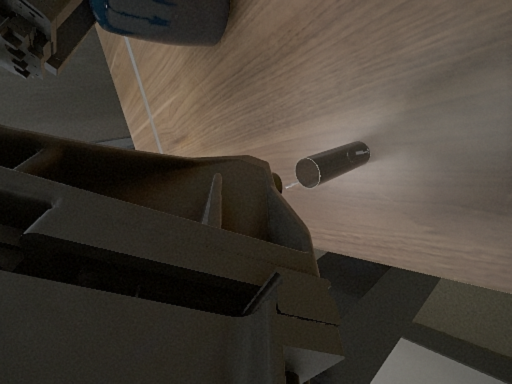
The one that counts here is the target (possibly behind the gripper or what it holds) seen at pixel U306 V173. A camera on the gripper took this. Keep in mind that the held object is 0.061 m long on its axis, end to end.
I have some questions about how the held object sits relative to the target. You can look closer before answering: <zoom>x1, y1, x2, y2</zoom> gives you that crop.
<zoom>240, 130, 340, 230</zoom>
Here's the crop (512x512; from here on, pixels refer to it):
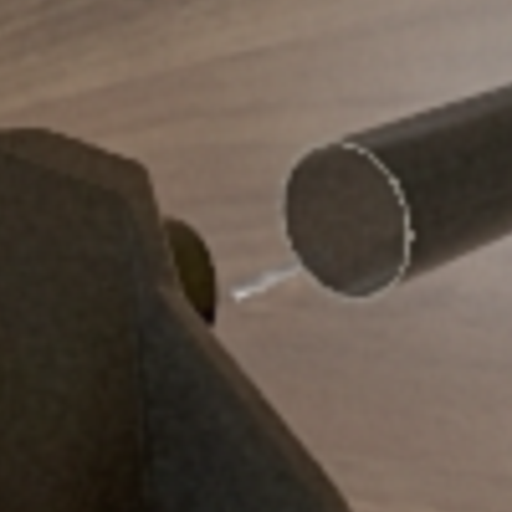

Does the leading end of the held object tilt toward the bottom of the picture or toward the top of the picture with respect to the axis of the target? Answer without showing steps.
down

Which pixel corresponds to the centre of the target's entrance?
(341, 222)

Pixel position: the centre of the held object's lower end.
(168, 292)

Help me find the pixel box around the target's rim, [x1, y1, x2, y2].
[283, 146, 405, 297]

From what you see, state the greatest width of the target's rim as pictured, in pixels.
156 px

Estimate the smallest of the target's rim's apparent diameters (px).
117 px

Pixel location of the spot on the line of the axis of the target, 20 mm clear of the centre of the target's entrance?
(218, 270)

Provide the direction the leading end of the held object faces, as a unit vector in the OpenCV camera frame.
[0.80, -0.05, 0.59]

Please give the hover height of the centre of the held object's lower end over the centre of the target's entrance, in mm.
26 mm

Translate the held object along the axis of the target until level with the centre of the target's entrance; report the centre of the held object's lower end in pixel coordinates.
(330, 229)

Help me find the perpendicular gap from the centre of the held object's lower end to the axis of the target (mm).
2 mm
